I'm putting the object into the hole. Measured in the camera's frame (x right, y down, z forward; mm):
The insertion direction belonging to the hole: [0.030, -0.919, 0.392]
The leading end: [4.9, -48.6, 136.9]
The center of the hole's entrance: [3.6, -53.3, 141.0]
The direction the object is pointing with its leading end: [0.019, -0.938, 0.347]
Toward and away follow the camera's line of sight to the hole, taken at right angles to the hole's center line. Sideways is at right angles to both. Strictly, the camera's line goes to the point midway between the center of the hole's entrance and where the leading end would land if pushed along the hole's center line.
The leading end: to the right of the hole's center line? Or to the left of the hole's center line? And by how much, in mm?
1.5 mm right
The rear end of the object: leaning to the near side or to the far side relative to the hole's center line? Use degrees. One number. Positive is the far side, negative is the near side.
3
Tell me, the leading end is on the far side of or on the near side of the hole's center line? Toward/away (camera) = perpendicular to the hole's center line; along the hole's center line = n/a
near side
